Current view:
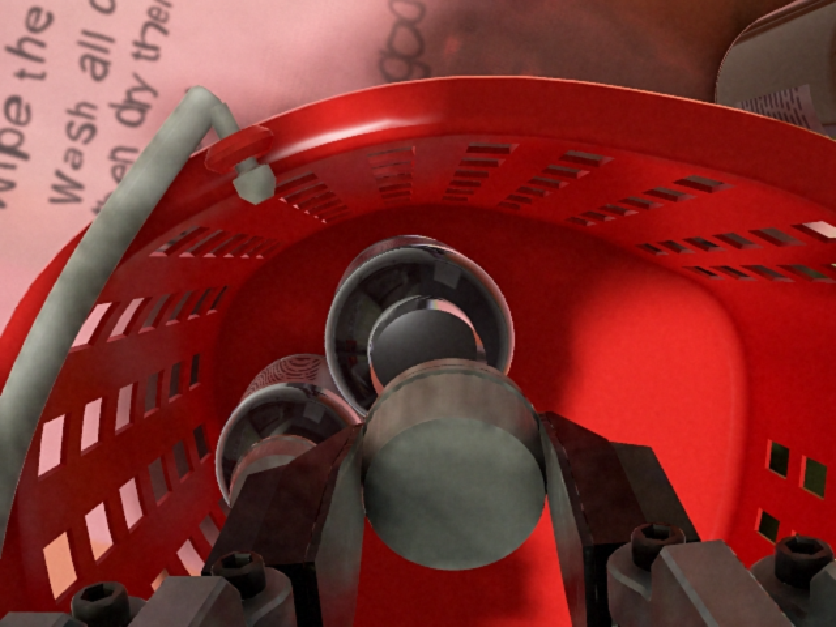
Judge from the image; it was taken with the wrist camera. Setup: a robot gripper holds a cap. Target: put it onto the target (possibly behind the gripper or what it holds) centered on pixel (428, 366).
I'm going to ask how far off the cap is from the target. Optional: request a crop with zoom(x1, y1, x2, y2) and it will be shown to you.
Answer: zoom(300, 250, 600, 550)
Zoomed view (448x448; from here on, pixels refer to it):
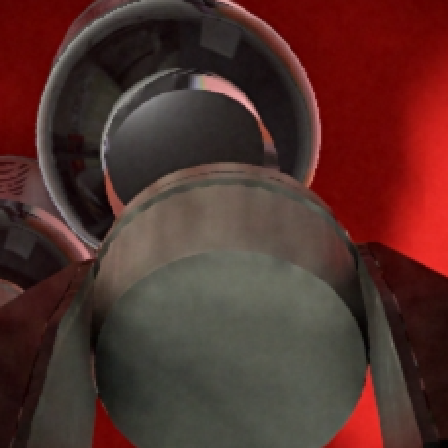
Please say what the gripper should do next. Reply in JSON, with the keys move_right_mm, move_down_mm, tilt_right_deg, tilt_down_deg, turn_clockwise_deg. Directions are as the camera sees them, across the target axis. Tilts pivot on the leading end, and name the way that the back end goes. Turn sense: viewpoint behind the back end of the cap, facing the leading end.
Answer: {"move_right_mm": -2.7, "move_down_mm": -8.2, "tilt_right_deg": 4, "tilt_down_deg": -17, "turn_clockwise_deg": 0}
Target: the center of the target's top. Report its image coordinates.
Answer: [192, 174]
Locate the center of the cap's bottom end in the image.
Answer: [226, 273]
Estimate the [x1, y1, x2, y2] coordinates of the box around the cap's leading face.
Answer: [99, 160, 354, 379]
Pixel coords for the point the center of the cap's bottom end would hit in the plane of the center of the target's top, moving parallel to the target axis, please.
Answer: [213, 238]
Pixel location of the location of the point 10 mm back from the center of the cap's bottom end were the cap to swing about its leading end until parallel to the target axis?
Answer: [234, 296]
